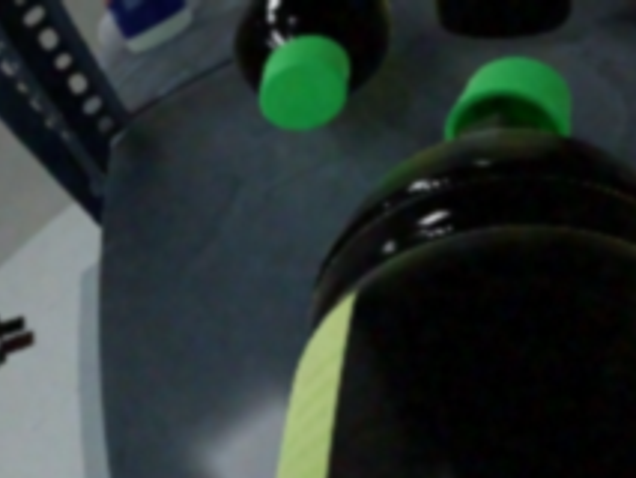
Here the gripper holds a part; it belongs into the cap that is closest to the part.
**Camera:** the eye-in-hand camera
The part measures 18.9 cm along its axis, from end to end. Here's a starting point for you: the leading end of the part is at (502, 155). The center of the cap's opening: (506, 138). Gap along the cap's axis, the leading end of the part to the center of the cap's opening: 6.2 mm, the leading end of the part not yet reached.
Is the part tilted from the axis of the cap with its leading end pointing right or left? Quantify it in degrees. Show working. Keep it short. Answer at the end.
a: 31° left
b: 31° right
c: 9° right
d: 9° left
Leading end at (502, 155)
50 mm back along its center line: (512, 281)
If it were straight, that would be at (462, 297)
The difference has a component of 43.0 px right
At about 5.53 px/mm, that's 43.0 / 5.53 = 7.8 mm
Its tail end leans asin(7.8 / 50) = 9° that way, so its leading end points left
Final answer: d

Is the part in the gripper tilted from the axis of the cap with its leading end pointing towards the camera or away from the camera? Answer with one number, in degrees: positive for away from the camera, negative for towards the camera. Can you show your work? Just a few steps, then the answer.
Leading end at (502, 155)
50 mm back along its center line: (512, 281)
If it were straight, that would be at (462, 297)
The difference has a component of 22.8 px towards the camera
At about 3.57 px/mm, that's 22.8 / 3.57 = 6.4 mm
Its tail end leans asin(6.4 / 50) = 7° that way, so its leading end points away from the camera
Final answer: 7
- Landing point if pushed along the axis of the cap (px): (505, 143)
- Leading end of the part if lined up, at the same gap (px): (502, 150)
